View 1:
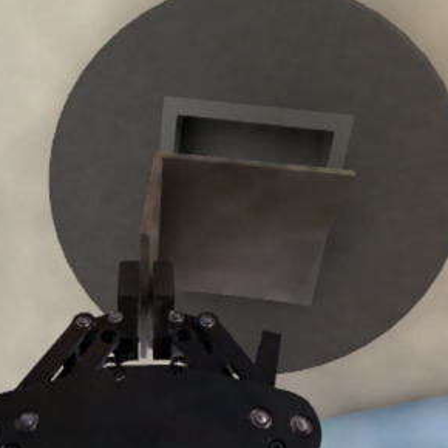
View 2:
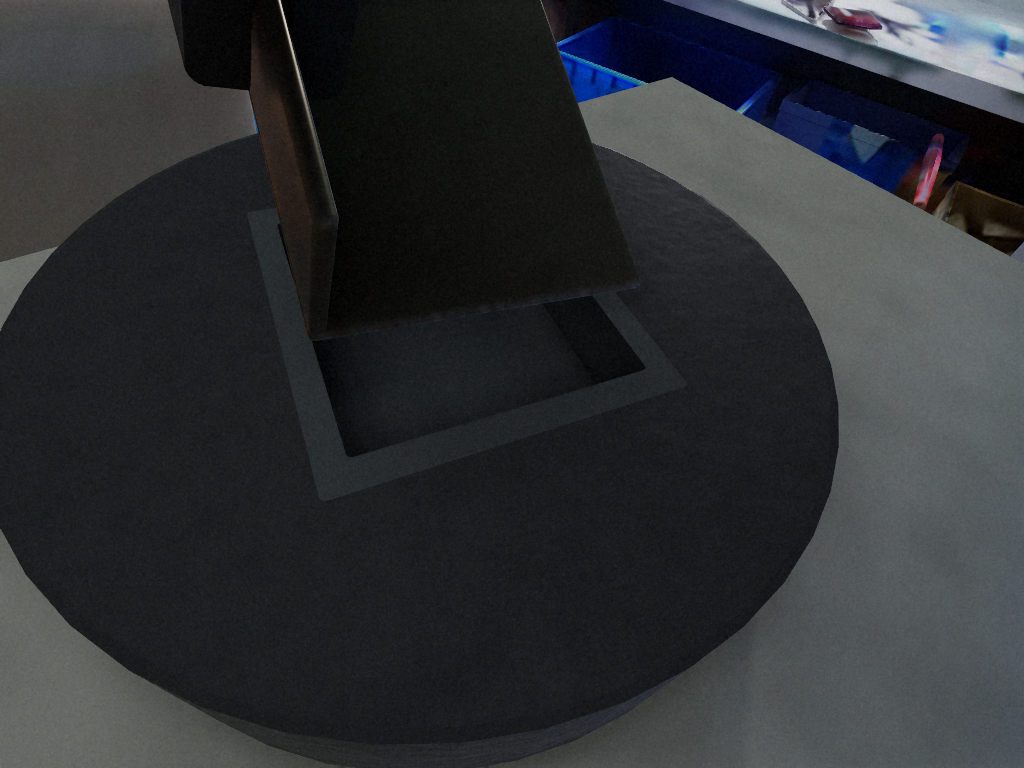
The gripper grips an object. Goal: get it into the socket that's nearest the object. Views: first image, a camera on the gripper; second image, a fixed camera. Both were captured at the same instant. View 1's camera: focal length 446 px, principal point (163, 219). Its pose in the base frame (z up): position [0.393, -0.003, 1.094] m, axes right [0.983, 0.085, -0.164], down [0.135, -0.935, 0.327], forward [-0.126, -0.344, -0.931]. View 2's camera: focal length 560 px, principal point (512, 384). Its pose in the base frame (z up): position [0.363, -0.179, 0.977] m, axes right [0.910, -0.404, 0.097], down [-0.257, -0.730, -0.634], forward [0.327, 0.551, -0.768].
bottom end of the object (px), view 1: (236, 235)
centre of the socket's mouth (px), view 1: (241, 206)
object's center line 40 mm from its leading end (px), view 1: (237, 318)
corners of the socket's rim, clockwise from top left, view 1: (176, 114), (334, 131), (300, 291), (162, 270)
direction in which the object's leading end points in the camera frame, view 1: [0.10, -0.72, 0.69]
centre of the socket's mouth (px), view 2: (448, 291)
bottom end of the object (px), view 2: (439, 136)
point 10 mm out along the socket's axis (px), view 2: (448, 261)
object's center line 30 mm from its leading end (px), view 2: (481, 13)
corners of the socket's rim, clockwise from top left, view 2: (276, 223), (510, 187), (647, 368), (347, 458)
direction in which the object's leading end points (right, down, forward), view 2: [-0.34, 0.26, 0.90]
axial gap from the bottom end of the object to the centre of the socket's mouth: 42 mm
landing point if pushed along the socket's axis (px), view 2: (440, 291)
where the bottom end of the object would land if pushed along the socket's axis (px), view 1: (237, 204)
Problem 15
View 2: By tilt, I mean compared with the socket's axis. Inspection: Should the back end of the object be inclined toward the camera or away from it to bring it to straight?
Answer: The back end should be inclined 24° away from the camera.
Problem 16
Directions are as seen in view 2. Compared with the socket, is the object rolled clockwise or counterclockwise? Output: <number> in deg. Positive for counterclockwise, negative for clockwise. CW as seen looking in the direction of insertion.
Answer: -1
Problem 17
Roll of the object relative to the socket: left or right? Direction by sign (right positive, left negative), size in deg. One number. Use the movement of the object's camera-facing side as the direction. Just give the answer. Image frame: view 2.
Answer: -1
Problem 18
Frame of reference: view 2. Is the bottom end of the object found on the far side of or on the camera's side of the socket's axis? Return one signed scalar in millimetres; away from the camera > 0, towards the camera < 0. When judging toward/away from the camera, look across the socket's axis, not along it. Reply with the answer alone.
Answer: 0
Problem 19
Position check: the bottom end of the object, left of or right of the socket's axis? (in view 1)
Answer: left
